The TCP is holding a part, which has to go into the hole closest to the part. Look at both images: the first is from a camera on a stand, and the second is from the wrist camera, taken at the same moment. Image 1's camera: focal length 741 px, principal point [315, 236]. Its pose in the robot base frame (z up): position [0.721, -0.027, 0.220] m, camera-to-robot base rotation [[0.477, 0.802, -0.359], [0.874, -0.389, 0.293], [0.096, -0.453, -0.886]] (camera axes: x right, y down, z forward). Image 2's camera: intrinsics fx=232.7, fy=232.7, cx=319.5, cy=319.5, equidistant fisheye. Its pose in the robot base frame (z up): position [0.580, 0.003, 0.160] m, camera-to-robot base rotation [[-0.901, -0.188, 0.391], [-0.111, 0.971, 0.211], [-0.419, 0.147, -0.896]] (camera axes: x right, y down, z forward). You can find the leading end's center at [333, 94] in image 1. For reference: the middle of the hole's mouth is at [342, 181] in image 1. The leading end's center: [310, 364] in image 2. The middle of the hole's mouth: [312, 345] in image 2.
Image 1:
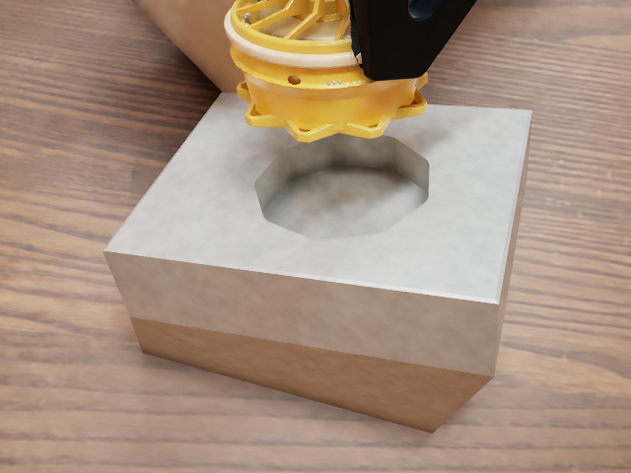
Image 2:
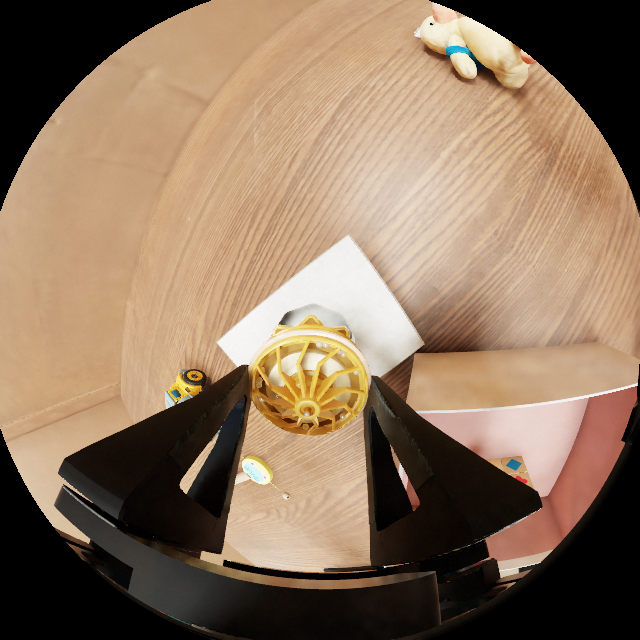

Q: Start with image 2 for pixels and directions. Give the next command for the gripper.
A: Tilt the part's tail end 4° toward the camera, pivoting on its leading end. Then slide it straight in.

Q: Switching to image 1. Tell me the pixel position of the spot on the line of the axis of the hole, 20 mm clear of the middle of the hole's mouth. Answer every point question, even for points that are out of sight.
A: [335, 122]

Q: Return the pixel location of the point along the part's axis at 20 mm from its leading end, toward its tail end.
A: [329, 22]

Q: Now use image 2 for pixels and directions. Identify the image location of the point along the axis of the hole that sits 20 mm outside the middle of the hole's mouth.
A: [311, 357]

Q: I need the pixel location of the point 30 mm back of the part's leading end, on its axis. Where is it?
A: [306, 400]

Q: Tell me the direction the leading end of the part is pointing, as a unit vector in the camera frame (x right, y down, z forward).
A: [0.01, -0.28, 0.96]

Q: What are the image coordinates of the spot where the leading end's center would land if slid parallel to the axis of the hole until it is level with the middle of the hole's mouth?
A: [311, 345]

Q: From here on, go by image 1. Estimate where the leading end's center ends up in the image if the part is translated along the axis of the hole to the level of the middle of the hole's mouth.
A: [343, 181]
